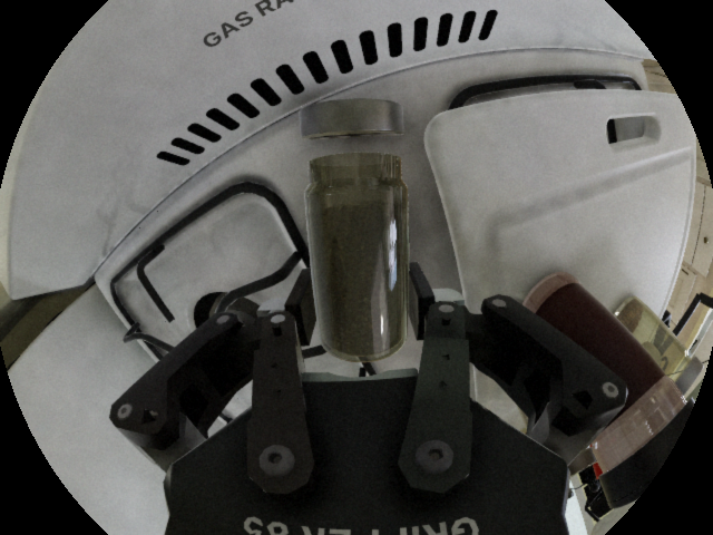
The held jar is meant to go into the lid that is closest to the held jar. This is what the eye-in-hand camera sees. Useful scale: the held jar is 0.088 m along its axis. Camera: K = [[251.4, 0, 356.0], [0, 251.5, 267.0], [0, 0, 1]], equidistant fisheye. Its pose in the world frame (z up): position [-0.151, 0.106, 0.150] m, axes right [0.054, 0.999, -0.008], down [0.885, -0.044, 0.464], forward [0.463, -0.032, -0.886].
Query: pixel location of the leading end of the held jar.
(354, 159)
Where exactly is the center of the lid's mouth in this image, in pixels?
(352, 135)
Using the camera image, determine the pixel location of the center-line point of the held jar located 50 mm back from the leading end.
(359, 270)
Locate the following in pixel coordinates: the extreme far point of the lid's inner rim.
(352, 136)
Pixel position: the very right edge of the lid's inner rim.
(398, 134)
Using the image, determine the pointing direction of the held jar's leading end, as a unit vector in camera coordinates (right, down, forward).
[-0.05, -0.96, -0.27]
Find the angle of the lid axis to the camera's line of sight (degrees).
87.9°
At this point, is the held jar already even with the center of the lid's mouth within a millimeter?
No
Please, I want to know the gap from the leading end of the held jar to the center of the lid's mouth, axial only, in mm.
11.1 mm
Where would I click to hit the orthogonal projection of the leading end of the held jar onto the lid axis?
(353, 159)
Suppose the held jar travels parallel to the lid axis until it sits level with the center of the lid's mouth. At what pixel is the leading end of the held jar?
(352, 135)
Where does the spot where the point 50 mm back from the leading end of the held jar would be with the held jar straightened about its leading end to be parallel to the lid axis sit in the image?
(360, 262)
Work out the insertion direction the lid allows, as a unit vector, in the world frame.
[-1.00, 0.00, 0.01]
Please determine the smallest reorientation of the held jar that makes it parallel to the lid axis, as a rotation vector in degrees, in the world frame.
[0, 12, 0]
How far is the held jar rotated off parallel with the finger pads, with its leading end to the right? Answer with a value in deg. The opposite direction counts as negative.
1.3
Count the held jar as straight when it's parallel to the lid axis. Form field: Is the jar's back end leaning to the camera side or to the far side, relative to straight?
The back end leans 12.3° to the camera side.
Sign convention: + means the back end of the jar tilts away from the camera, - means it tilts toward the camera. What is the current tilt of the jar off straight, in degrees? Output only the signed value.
-12.3
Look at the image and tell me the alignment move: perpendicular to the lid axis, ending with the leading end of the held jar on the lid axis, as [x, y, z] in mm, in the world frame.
[0.0, -0.5, -3.5]
